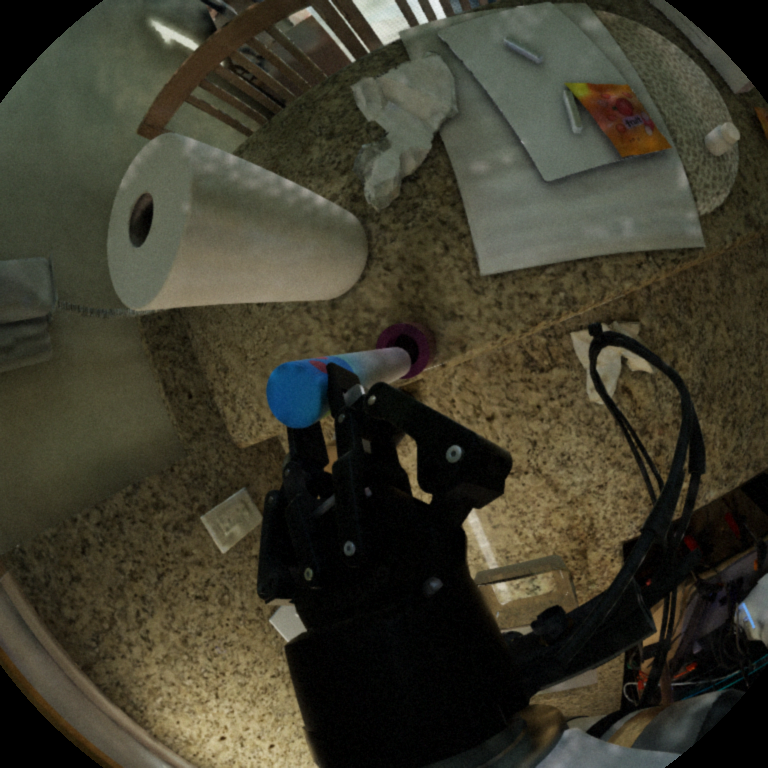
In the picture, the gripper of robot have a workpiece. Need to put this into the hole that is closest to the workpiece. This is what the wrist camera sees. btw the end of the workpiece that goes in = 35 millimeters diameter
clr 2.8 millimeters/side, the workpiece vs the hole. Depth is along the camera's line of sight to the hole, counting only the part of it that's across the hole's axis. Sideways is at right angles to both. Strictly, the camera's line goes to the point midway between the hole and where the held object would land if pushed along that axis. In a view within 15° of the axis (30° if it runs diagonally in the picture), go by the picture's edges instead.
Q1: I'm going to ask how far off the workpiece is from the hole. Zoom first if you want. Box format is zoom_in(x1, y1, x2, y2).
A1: zoom_in(320, 300, 440, 420)
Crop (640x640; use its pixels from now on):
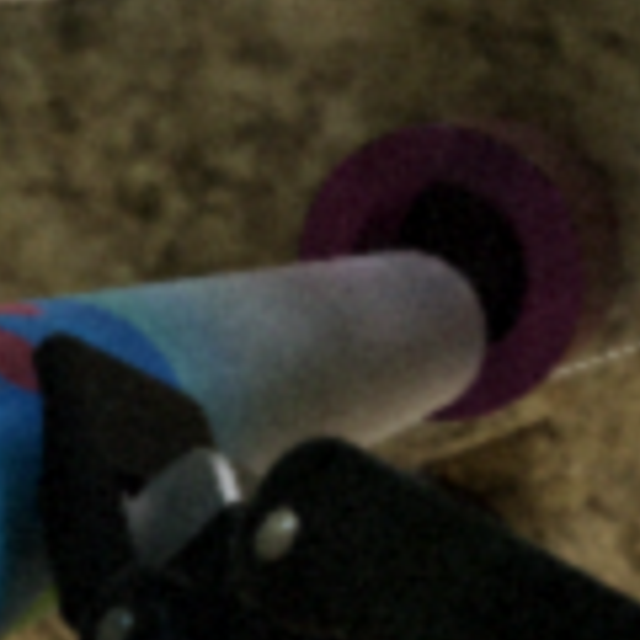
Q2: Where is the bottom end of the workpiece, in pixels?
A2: [407, 333]
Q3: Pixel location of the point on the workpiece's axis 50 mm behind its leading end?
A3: [341, 357]
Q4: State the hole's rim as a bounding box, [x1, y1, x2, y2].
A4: [349, 181, 526, 367]
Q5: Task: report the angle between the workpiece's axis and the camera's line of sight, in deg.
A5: 15°
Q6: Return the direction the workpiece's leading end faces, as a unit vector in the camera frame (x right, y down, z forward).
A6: [0.28, -0.15, 0.95]
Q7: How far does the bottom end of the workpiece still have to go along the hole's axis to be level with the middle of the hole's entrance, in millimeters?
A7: Can't tell exactly at this size: about 7 to 46 mm. A closer look would settle it.
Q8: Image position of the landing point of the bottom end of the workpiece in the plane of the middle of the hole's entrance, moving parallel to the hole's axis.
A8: [423, 324]
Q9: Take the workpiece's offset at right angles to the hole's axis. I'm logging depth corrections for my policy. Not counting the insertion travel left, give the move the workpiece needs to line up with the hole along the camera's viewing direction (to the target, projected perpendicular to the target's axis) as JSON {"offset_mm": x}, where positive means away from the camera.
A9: {"offset_mm": -7.6}
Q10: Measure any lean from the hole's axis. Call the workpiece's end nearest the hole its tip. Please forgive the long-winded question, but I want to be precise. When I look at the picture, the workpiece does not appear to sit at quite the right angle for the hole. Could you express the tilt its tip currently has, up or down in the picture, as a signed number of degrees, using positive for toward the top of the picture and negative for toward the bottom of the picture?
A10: -2°
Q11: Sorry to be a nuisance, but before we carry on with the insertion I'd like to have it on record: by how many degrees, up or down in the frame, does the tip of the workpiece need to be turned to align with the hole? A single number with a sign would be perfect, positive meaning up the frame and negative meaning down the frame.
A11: +2°
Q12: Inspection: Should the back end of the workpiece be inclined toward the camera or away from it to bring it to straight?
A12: The back end should be inclined 5° away from the camera.
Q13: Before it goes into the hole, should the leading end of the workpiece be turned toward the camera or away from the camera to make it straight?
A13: toward
